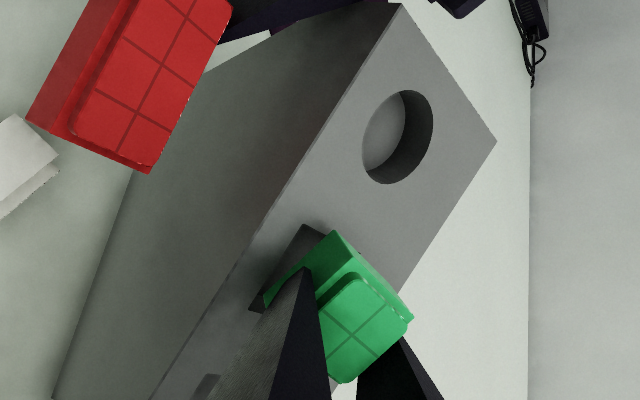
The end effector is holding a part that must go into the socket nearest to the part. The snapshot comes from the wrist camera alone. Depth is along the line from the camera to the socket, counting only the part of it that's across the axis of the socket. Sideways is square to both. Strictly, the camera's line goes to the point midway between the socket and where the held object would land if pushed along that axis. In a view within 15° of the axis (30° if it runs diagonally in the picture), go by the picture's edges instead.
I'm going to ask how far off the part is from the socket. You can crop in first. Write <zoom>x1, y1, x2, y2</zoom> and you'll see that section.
<zoom>180, 140, 440, 400</zoom>
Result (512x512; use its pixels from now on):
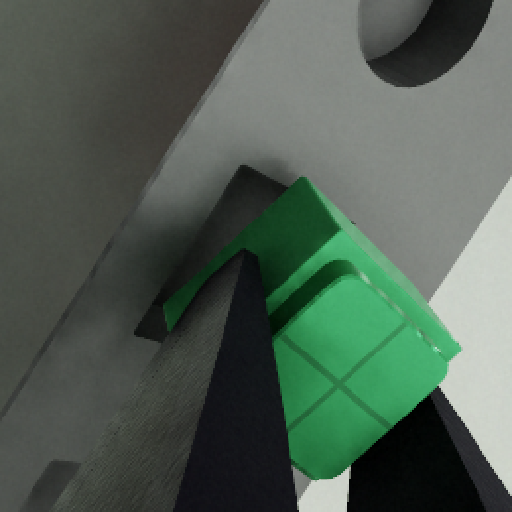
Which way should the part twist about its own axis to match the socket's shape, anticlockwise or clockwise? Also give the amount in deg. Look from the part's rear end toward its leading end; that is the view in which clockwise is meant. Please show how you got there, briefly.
Across its leading end, its midline runs from [225, 357] to [361, 232]
Matched to the socket, that would run from [239, 366] to [349, 222]
So it's rolled about 11° clockwise
Final answer: Anticlockwise, 11°
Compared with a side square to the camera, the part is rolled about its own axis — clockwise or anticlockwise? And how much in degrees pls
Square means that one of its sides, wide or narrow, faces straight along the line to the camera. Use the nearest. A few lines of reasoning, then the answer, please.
Across its leading end, its midline runs from [225, 357] to [361, 232]
Square to the camera, that would run from [209, 339] to [375, 252]
So it's rolled about 18° anticlockwise
Final answer: Anticlockwise, 18°
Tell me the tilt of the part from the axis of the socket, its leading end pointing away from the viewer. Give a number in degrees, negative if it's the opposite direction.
+18
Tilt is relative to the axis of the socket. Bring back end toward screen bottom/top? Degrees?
Toward screen top, 12°
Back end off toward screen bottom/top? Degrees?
Toward screen bottom, 12°
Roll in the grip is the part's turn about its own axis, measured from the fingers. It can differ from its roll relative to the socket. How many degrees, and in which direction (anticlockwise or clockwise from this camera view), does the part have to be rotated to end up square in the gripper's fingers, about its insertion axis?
10°, anticlockwise
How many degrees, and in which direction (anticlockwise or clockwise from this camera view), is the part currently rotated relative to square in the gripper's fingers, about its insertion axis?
10°, clockwise
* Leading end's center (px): [293, 295]
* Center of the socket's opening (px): [252, 274]
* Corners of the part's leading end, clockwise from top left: [161, 306], [303, 173], [414, 285], [284, 404]
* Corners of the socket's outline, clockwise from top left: [241, 163], [357, 223], [262, 369], [131, 334]
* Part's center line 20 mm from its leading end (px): [329, 367]
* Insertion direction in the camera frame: [-0.56, -0.38, 0.73]
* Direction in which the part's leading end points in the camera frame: [-0.25, -0.33, 0.91]
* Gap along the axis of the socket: 10.4 mm
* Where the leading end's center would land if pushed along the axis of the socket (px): [259, 263]
